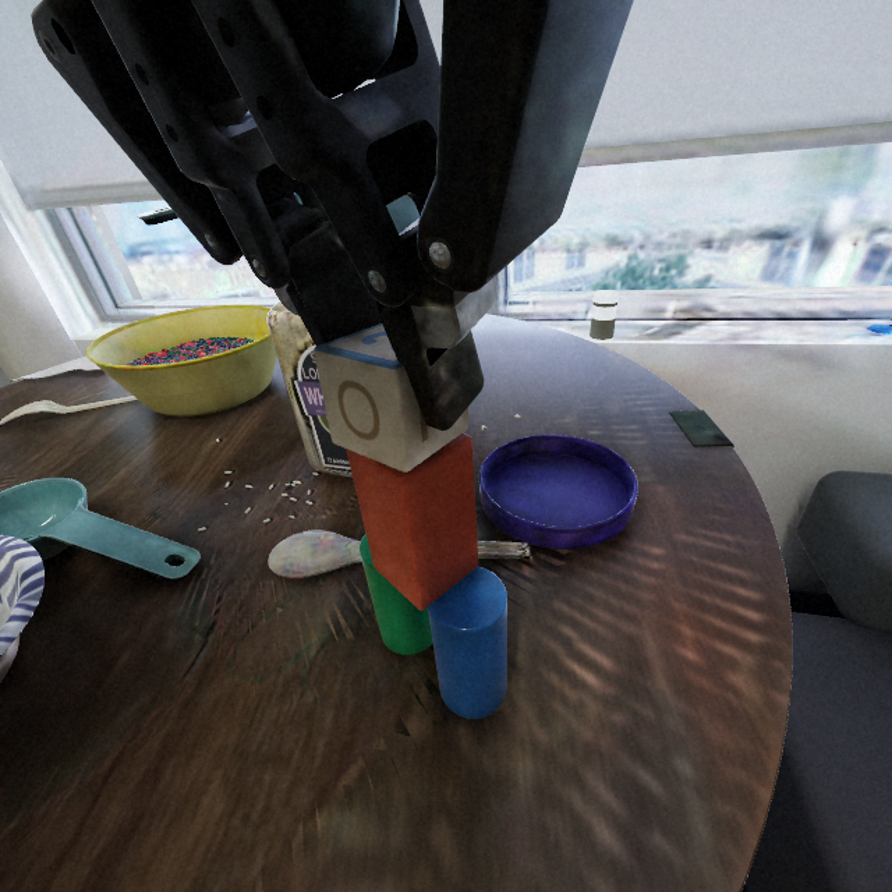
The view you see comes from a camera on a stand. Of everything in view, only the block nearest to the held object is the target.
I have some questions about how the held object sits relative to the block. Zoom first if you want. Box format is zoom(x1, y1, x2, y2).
zoom(250, 240, 530, 520)
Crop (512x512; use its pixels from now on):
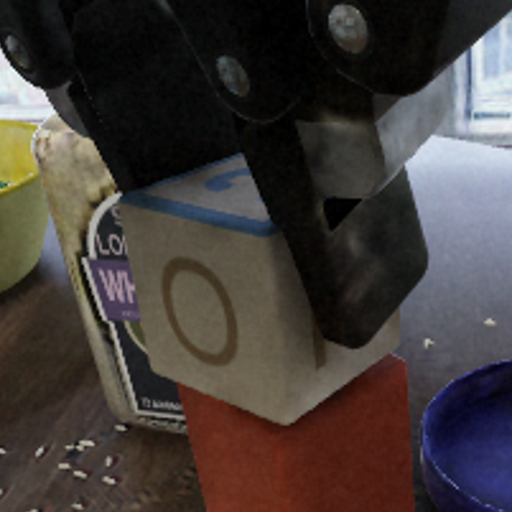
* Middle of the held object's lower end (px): (278, 360)
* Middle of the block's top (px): (288, 363)
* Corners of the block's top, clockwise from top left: (169, 368), (301, 305), (410, 358), (272, 438)
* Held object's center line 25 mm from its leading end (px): (262, 217)
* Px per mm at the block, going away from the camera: 3.1
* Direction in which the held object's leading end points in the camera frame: [0.05, 0.86, 0.51]
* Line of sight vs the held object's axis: 61°
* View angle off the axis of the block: 58°
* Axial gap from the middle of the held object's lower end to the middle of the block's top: 2 mm
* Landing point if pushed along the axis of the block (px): (280, 372)
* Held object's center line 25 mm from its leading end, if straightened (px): (257, 221)
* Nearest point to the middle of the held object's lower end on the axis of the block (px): (287, 351)
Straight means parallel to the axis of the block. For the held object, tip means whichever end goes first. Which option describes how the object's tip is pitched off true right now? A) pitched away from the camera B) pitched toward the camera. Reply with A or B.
B
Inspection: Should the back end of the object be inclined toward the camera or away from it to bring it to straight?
The back end should be inclined 2° toward the camera.
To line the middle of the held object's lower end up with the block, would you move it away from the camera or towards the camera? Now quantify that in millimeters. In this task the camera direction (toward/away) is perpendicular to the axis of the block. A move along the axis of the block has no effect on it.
Away, 2 mm
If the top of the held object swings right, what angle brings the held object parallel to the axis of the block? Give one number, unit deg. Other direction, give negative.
-2
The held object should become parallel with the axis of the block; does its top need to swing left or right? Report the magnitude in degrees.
Left, 2°
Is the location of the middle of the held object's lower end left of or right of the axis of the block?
Left
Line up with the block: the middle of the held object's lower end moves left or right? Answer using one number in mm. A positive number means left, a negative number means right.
-2
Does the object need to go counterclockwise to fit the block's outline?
No
